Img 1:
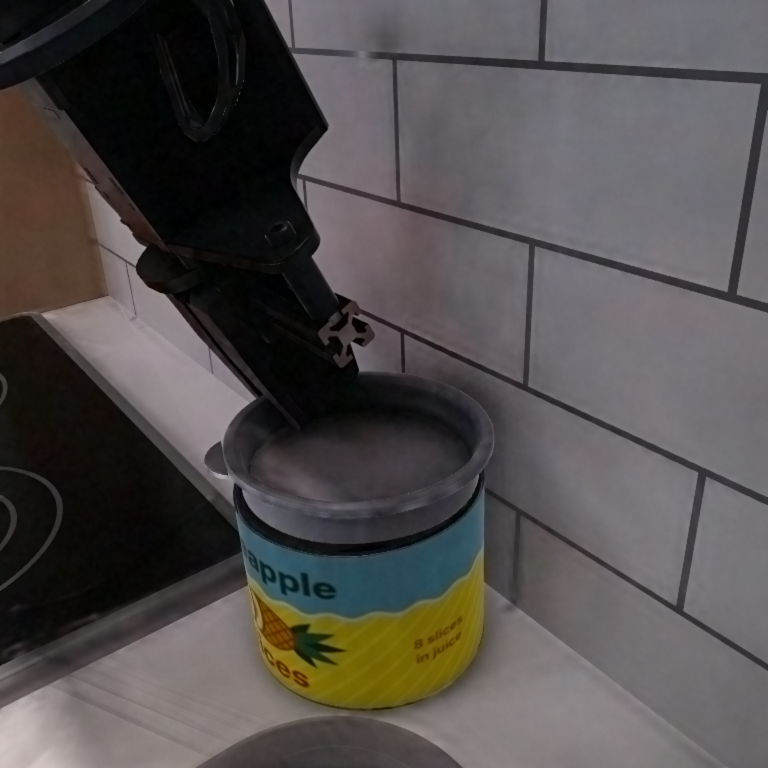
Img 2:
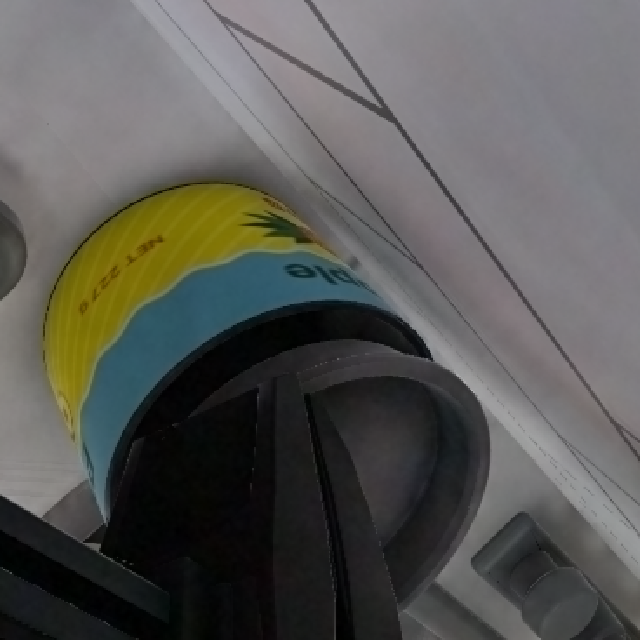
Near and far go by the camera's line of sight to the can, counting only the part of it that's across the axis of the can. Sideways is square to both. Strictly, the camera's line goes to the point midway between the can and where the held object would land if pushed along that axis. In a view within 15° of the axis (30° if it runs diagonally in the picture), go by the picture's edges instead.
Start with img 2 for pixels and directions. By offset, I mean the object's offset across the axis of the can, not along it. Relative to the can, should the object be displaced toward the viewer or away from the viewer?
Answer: Toward the viewer

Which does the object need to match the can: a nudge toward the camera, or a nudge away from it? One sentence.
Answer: It needs a nudge toward the camera.
